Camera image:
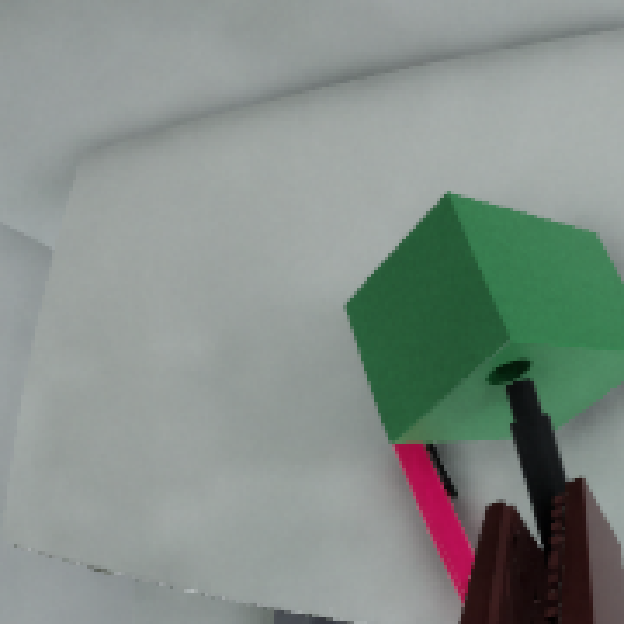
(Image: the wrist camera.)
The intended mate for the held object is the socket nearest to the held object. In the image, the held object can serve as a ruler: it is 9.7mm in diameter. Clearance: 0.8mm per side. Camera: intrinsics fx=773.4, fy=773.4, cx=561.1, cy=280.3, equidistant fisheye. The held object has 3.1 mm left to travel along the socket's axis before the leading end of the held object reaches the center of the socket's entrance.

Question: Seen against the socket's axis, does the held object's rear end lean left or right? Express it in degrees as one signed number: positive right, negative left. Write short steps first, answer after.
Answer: Leading end at [519, 385]
30 mm back along its center line: [554, 508]
If it were straight, that would be at [571, 501]
The difference has a component of 18.3 px left
At about 4.56 px/mm, that's 18.3 / 4.56 = 4.0 mm
Its rear end leans asin(4.0 / 30) = 8° that way, so its leading end points right
Answer: -8
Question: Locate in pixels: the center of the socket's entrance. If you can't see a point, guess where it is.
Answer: [509, 372]
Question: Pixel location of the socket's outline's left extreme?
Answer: [486, 381]
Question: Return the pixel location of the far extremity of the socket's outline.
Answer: [513, 380]
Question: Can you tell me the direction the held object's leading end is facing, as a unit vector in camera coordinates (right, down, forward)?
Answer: [-0.27, -0.87, 0.42]
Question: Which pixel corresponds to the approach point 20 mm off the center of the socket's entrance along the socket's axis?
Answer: [542, 448]
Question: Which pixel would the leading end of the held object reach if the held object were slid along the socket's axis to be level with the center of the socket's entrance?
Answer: [514, 373]
